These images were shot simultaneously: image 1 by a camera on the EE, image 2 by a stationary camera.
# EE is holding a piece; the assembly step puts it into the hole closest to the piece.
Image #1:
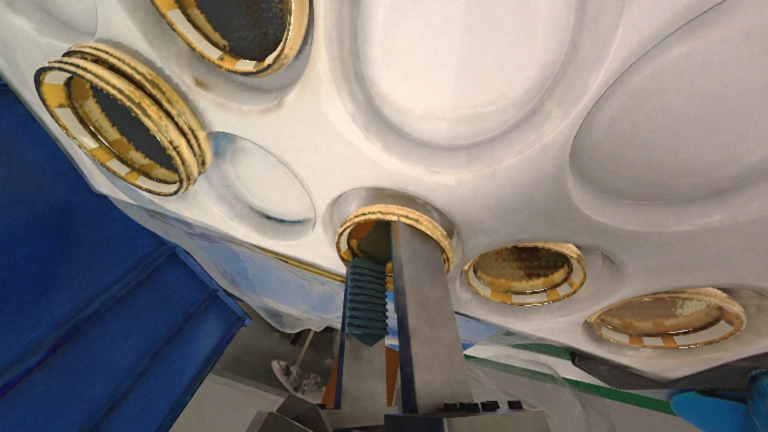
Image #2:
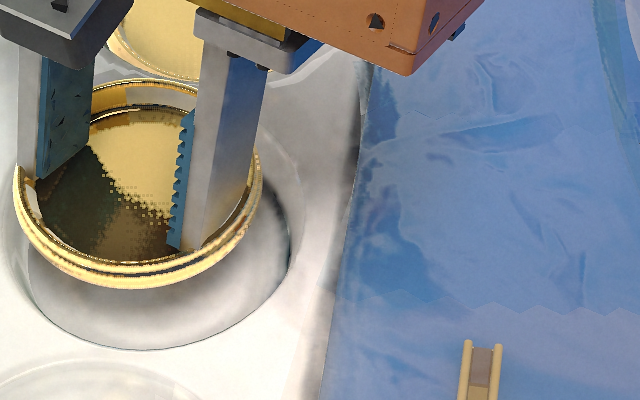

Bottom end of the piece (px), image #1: x=394, y=246
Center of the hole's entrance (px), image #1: x=388, y=243
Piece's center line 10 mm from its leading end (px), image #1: x=390, y=259
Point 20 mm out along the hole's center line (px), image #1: x=379, y=270
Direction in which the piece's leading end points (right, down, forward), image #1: [0.23, -0.66, 0.71]
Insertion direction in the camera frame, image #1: [0.25, -0.66, 0.71]
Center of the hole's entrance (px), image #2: x=151, y=213
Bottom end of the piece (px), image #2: x=139, y=192
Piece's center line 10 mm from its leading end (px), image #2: x=136, y=169
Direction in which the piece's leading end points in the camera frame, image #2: [0.00, 0.60, 0.80]
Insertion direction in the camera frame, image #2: [0.00, 0.58, 0.81]
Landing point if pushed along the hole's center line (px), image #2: x=140, y=200
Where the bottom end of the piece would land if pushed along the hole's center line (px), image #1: x=395, y=241
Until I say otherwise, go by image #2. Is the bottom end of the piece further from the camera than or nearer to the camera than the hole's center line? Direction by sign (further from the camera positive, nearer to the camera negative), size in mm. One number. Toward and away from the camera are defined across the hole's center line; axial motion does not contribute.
4.9
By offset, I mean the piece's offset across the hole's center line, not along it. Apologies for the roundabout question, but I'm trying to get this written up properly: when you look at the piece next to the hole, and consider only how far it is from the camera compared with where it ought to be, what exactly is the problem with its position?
It's too far from the camera
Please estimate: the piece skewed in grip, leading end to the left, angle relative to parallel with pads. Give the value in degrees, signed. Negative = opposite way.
0.2
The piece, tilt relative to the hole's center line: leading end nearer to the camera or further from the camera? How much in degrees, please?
Nearer, 0.9°
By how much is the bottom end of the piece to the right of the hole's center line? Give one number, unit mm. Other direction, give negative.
-2.5
